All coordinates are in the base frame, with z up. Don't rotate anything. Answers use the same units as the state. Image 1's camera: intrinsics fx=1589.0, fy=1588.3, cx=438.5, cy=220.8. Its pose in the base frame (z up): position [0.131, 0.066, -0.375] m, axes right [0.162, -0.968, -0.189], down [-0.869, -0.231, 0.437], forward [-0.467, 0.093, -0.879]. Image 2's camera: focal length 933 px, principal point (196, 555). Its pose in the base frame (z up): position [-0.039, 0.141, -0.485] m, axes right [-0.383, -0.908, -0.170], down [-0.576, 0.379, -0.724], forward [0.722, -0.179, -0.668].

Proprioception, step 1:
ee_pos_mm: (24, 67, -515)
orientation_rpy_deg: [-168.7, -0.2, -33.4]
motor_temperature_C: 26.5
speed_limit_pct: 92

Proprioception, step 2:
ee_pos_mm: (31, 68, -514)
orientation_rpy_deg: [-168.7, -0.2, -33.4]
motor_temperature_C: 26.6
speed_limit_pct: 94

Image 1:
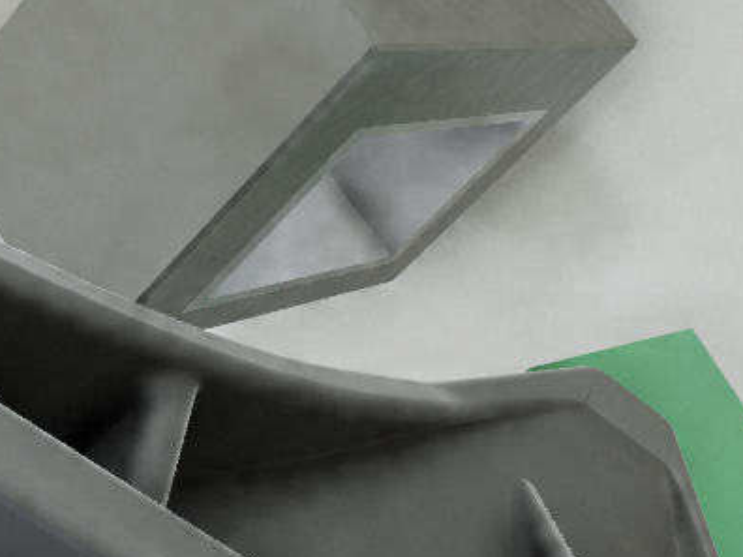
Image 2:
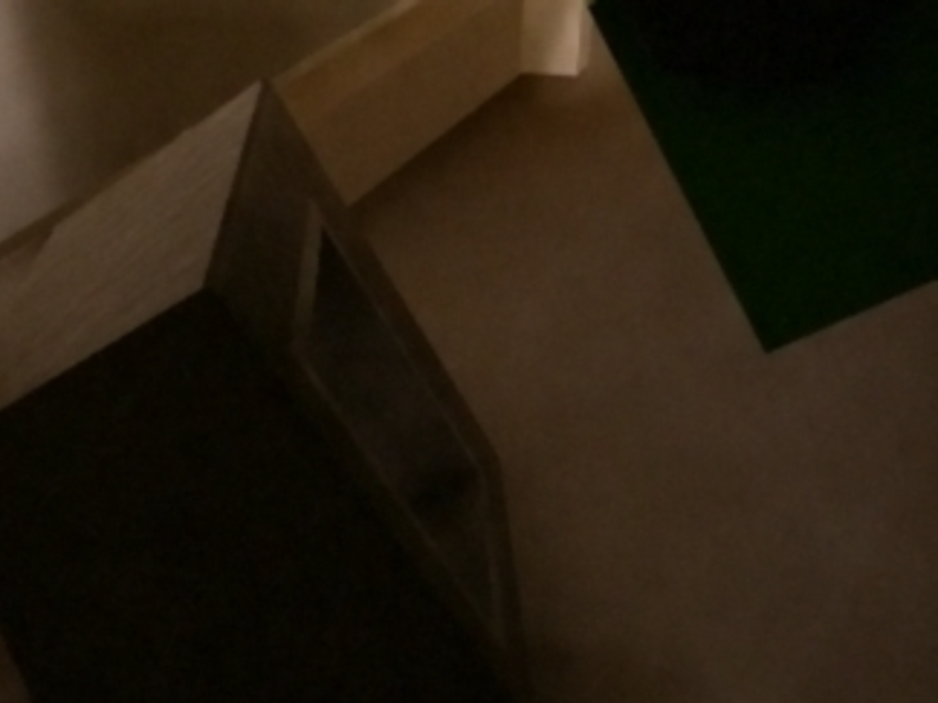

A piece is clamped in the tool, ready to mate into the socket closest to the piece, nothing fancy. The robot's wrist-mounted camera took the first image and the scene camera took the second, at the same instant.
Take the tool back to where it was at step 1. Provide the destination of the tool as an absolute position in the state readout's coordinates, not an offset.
(24, 67, -515)
